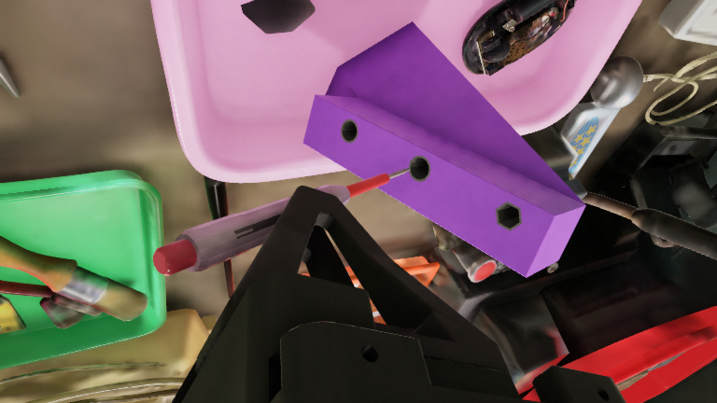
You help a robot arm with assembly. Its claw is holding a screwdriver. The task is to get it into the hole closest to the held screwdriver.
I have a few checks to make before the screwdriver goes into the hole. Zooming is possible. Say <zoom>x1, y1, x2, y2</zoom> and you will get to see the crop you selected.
<zoom>370, 130, 470, 230</zoom>
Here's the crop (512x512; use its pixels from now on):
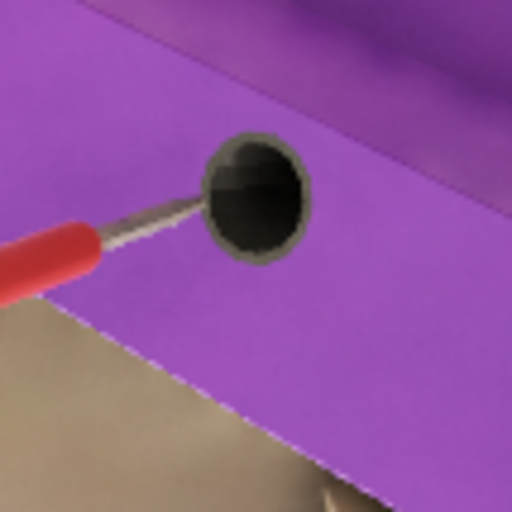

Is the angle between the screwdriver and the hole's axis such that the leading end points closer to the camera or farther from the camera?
farther

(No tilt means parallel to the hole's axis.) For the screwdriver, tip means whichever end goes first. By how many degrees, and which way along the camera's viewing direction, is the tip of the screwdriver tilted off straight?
7° away from the camera

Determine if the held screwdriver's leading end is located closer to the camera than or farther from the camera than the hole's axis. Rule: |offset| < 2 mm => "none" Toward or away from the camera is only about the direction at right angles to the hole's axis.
farther

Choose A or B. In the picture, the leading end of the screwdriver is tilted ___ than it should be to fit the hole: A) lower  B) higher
B

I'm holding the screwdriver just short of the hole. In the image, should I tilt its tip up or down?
Down
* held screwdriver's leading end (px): (202, 200)
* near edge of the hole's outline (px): (303, 193)
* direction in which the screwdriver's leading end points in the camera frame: [0.55, -0.23, 0.80]
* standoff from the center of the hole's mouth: 3.3 mm
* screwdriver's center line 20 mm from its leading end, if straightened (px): (64, 213)
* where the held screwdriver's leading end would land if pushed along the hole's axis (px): (223, 198)
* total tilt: 10°
